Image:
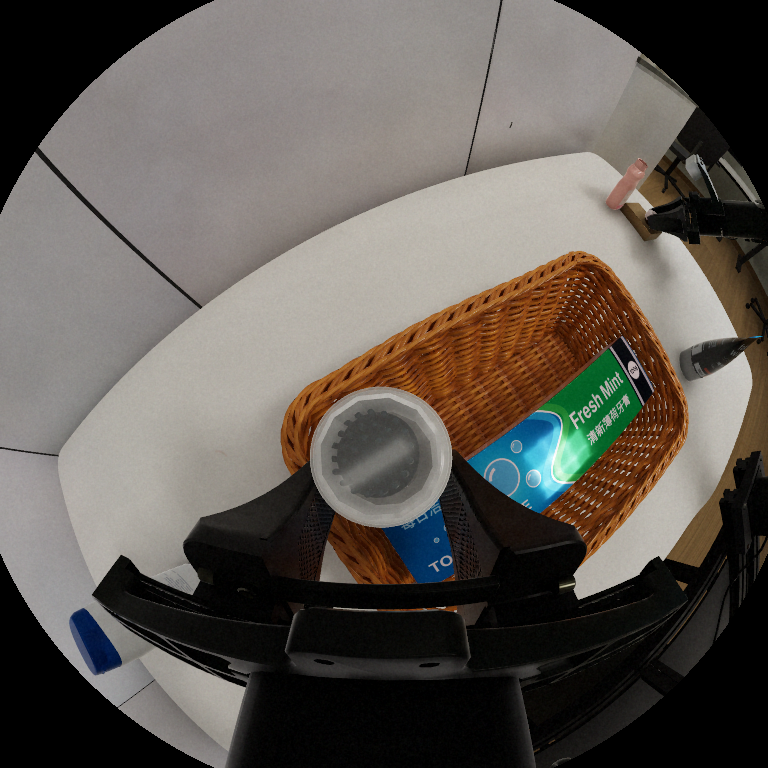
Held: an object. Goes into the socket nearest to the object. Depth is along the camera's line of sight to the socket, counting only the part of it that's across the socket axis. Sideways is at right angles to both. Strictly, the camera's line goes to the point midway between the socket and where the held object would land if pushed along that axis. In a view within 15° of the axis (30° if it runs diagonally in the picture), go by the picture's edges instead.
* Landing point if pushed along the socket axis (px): (647, 223)
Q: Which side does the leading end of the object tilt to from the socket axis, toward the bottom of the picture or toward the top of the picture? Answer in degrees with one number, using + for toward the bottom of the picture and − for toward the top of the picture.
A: 1
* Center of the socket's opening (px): (650, 223)
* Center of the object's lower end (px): (650, 220)
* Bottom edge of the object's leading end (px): (655, 225)
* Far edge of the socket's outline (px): (651, 222)
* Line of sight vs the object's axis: 68 degrees
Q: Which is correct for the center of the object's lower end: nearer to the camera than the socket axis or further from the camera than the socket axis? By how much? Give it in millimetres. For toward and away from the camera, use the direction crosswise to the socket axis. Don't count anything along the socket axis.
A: Hard to tell from this view: somewhere between 15.0 mm nearer and 7.0 mm further. A closer look or another angle would help.
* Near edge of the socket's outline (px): (648, 225)
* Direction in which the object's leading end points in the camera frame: [0.04, 0.24, 0.97]
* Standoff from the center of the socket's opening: 9.7 mm
